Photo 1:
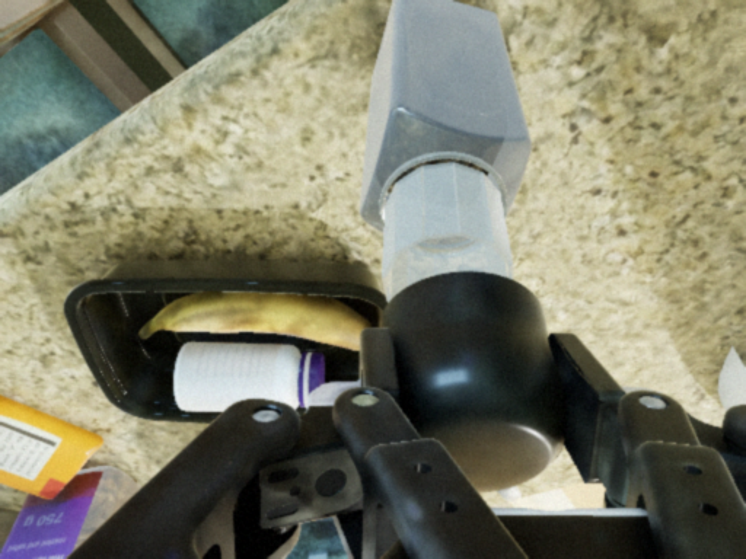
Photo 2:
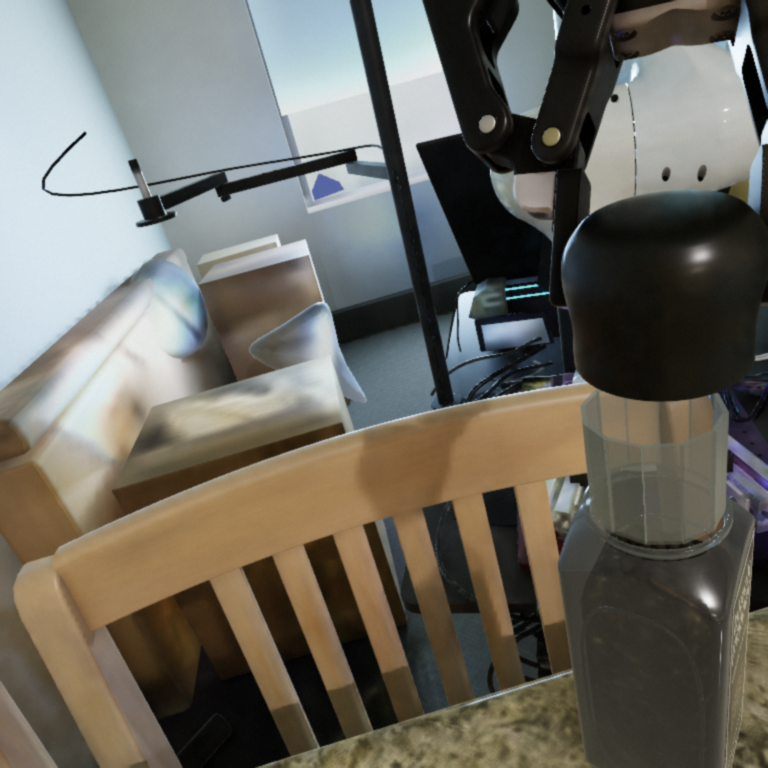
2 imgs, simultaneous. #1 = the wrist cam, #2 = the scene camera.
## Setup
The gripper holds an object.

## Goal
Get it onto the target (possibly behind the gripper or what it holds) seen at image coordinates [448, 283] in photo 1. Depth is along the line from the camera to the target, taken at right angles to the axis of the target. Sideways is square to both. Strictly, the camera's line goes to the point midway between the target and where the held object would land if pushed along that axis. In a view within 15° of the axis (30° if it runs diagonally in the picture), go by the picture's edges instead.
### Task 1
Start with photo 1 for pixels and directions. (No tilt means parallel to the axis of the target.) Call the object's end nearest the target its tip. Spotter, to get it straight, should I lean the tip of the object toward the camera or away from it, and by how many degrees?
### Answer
Away from the camera, 4°
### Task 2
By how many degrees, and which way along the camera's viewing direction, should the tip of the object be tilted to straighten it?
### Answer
4° away from the camera
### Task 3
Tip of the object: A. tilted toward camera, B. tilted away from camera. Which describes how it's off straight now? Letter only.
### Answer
A
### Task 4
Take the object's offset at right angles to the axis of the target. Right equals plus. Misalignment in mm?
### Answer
3 mm
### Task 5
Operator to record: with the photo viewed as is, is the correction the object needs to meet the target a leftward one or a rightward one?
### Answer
Leftward
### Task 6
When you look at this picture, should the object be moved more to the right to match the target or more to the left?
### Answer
left
